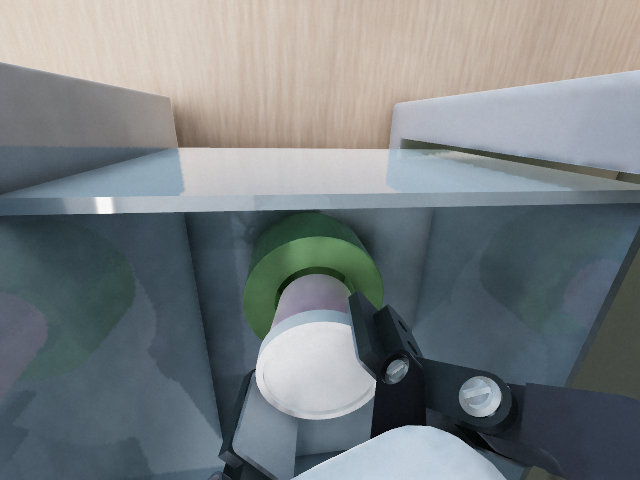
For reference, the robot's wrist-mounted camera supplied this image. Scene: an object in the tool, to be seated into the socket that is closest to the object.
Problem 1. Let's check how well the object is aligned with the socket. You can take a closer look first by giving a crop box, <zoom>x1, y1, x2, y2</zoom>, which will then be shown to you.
<zoom>210, 220, 390, 400</zoom>
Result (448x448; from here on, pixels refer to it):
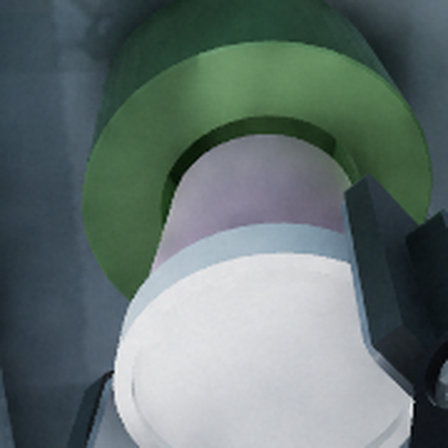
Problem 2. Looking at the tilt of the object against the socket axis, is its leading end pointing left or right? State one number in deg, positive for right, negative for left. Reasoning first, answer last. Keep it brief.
Leading end at (264, 215)
50 mm back along its center line: (276, 385)
If it were straight, that would be at (298, 386)
The difference has a component of 21.5 px left
At about 5.75 px/mm, that's 21.5 / 5.75 = 3.7 mm
Its back end leans asin(3.7 / 50) = 4° that way, so its leading end points right
Final answer: 4
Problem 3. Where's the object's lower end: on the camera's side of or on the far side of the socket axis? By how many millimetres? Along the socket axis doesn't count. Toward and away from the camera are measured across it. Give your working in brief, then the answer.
Leading end at (264, 215), socket at (262, 205)
Gap along the axis ≈ 7.1 mm
Pushed straight in, it lands at (261, 198)
Its miss has a component of 7.2 px towards the camera
Scale that way ≈ 3.35 px/mm
Offset = 7.2 / 3.35 = 2.1 mm
Final answer: 2.1 mm to the camera's side
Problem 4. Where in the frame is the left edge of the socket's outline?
(162, 226)
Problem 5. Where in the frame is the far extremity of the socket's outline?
(278, 283)
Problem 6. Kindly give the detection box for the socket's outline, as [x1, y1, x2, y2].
[160, 115, 361, 286]
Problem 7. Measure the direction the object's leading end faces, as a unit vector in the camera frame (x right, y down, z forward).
[-0.05, -0.38, 0.93]
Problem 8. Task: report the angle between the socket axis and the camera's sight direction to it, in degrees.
36
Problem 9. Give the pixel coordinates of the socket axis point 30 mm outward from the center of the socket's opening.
(279, 288)
